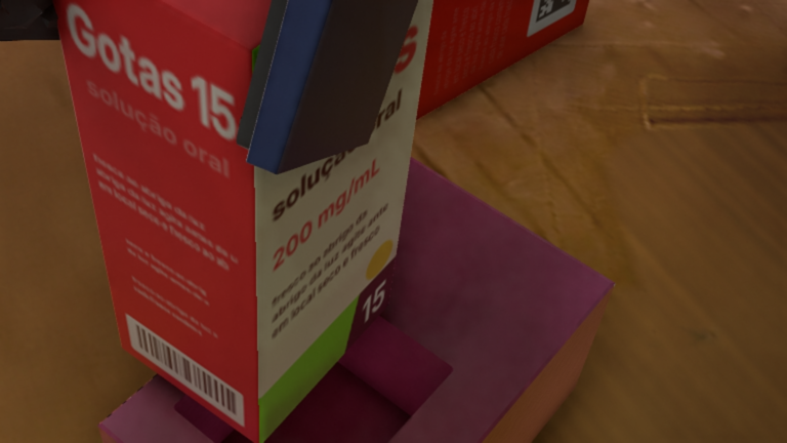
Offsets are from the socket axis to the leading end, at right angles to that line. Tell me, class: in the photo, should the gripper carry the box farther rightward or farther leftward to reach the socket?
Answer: It should carry it farther rightward.

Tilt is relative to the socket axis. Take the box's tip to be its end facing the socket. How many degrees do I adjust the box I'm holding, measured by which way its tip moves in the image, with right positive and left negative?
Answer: 1.7°

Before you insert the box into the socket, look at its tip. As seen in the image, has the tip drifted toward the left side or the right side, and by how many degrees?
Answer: The left side, 1.7 degrees

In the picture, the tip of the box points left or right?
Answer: left

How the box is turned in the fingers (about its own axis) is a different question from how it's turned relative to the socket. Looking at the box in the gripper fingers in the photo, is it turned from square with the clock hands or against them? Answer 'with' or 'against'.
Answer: with

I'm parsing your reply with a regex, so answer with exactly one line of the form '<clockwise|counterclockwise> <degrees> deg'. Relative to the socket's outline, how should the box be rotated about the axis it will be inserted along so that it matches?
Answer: clockwise 3.6 deg

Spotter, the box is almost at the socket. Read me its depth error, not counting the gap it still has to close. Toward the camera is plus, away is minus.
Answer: -13.1 mm
